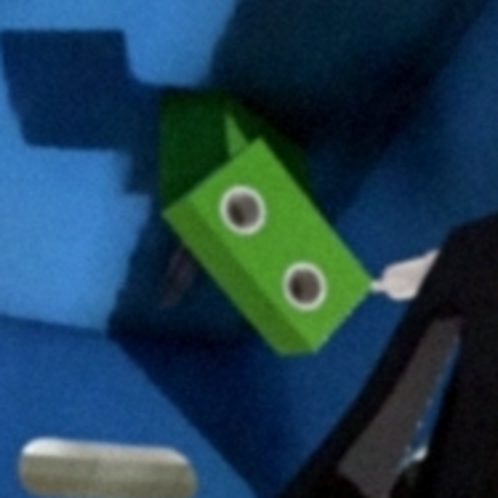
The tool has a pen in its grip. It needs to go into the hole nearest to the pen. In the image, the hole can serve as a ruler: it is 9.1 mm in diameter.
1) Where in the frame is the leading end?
[373, 287]
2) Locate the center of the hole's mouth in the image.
[304, 286]
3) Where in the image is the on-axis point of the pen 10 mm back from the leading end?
[400, 281]
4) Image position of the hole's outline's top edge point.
[300, 267]
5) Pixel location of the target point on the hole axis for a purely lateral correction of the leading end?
[365, 270]
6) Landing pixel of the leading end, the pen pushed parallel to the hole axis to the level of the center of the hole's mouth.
[312, 300]
